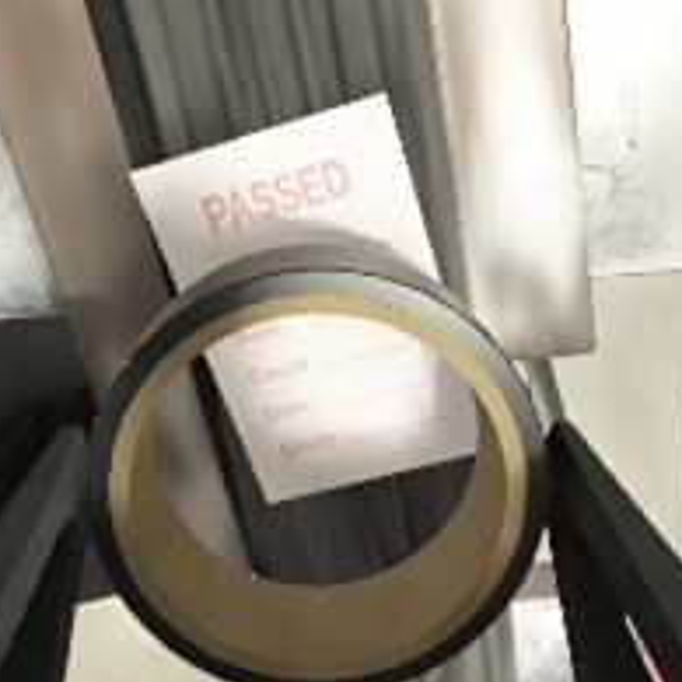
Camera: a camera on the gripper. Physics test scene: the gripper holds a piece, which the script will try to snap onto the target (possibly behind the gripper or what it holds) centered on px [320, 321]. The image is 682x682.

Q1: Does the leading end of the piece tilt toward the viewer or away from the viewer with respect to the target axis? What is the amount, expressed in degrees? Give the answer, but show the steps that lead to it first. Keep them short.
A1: If it were straight, the piece would be seen about 37° from end-on
It's seen about 26° from end-on
Its rear end leans 37 - 26 = 11° toward the viewer, so its leading end points away from the viewer
Answer: away, 11°
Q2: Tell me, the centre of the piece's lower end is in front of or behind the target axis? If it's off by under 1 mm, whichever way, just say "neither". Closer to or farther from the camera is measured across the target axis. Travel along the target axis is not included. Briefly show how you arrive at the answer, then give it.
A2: Leading end at (315, 439), target at (320, 321)
Gap along the axis ≈ 18.7 mm
Pushed straight on, it lands at (318, 389)
Its miss has a component of 67.9 px away from the viewer
Scale that way ≈ 3.83 px/mm
Offset = 67.9 / 3.83 = 17.7 mm
Answer: behind
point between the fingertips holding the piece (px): (317, 439)
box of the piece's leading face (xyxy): [115, 242, 516, 619]
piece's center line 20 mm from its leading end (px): (318, 489)
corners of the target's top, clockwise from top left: (127, 172), (387, 91), (491, 453), (267, 506)
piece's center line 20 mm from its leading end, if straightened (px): (312, 507)
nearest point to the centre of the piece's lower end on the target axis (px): (318, 365)
